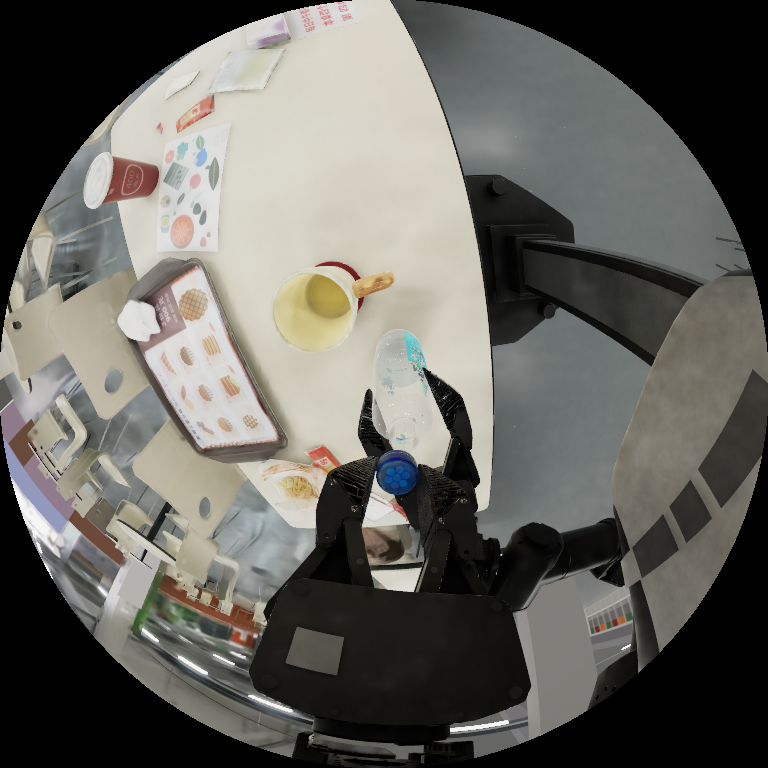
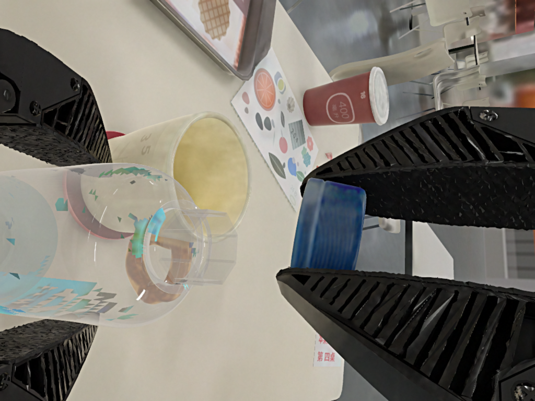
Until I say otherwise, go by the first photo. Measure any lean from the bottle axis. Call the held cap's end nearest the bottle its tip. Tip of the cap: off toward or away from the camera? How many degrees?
Away, 24.8°

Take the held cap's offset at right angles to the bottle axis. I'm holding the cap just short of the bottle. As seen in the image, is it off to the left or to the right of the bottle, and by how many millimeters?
To the left, 7 mm
